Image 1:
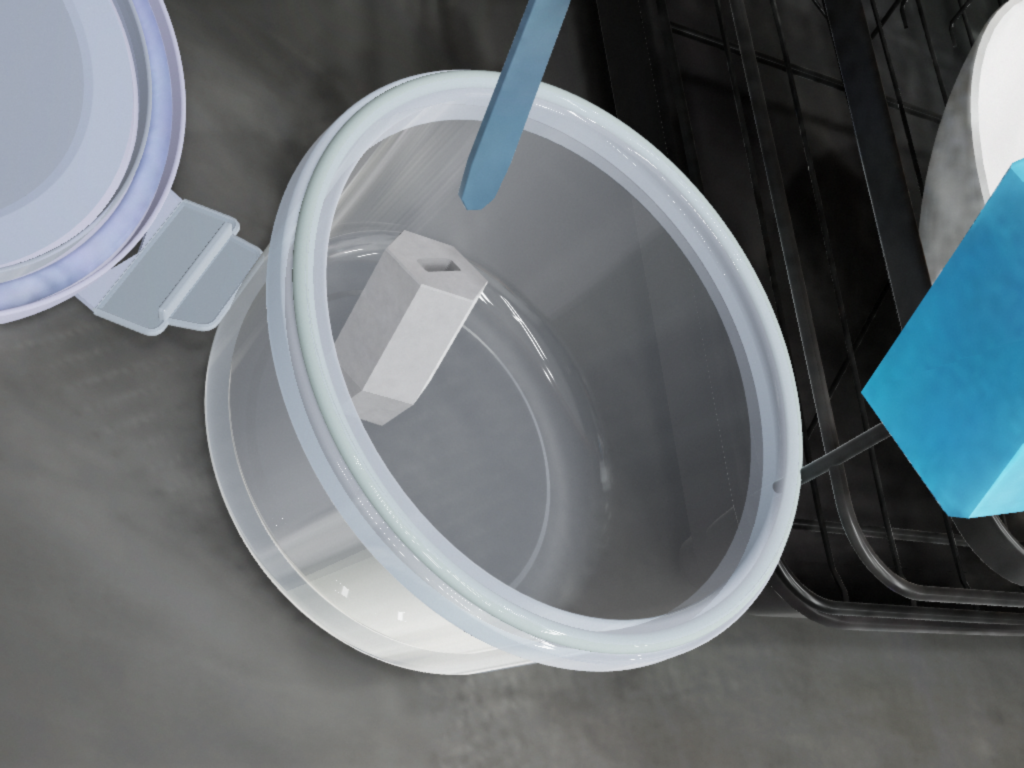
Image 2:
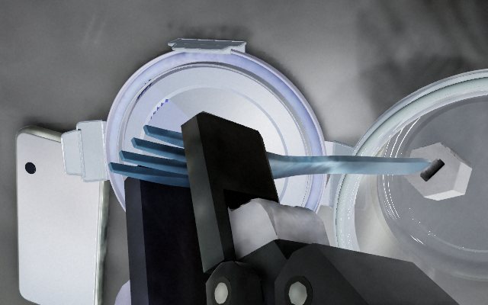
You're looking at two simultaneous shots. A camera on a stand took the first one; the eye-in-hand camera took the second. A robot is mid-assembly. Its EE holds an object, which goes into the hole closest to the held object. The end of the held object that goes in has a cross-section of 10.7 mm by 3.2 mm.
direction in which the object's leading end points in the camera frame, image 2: [0.66, 0.03, 0.75]
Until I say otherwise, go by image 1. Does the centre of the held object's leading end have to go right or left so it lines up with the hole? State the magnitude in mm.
left, 0.4 mm
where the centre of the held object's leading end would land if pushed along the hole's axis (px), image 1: [439, 265]
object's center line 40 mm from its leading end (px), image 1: [523, 59]
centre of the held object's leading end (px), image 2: [424, 165]
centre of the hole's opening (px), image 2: [431, 169]
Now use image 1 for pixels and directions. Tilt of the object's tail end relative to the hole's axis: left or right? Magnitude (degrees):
left, 8.8 deg
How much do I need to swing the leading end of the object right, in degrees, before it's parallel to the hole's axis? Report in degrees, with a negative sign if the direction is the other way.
-8.8
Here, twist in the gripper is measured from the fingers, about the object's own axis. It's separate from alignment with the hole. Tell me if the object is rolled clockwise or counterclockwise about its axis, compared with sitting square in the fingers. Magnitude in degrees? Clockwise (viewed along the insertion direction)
counterclockwise, 2.8 deg
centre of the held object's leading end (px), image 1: [471, 207]
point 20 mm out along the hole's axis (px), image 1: [475, 197]
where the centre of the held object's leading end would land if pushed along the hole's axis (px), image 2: [432, 169]
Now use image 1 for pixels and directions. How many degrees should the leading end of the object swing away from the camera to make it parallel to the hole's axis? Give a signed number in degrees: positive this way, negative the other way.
-7.0
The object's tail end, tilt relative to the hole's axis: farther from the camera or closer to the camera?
closer
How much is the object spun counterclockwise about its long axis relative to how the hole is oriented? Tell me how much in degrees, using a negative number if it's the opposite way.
-14.0
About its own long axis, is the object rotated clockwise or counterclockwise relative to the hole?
clockwise
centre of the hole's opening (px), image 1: [438, 264]
